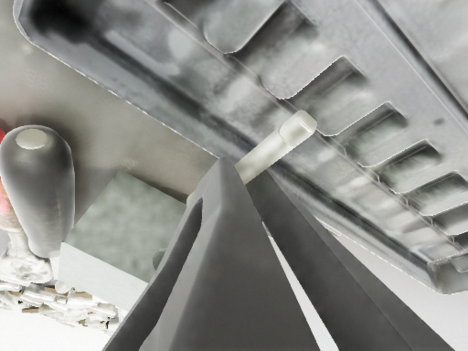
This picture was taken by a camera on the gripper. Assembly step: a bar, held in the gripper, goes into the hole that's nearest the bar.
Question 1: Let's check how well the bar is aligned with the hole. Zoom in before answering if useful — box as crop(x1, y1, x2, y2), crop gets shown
crop(80, 100, 330, 350)
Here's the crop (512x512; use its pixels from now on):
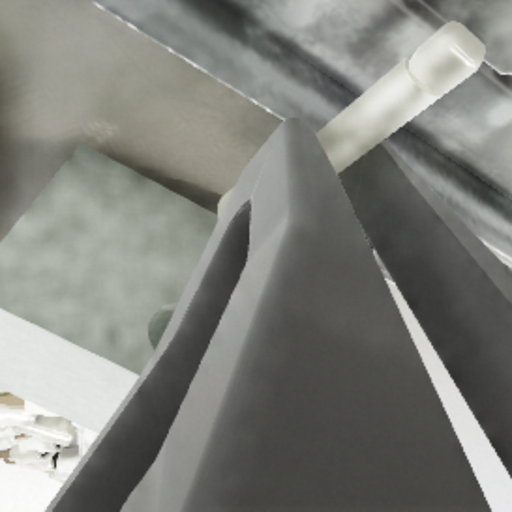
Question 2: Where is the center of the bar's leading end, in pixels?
(242, 220)
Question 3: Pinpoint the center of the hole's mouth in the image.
(185, 334)
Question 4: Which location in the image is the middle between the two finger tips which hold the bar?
(314, 154)
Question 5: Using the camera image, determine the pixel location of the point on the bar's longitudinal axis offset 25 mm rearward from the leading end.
(319, 156)
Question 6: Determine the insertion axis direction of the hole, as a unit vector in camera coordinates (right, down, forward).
[-0.43, 0.58, 0.69]
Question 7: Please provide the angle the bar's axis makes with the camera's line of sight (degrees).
37°
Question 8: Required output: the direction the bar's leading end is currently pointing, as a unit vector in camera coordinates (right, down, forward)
[-0.54, 0.46, 0.70]
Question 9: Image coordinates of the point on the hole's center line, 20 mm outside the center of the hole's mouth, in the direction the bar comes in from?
(217, 292)
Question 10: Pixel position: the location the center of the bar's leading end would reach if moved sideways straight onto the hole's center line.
(238, 264)
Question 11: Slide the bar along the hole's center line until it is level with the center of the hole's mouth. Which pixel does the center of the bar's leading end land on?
(191, 295)
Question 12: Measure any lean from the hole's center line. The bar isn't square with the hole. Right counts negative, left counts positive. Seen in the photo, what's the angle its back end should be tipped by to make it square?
8°
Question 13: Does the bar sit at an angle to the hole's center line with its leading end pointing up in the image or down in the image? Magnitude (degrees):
up, 6°
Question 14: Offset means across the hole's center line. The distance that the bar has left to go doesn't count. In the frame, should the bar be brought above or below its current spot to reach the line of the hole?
Below
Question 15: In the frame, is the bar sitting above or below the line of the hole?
Above
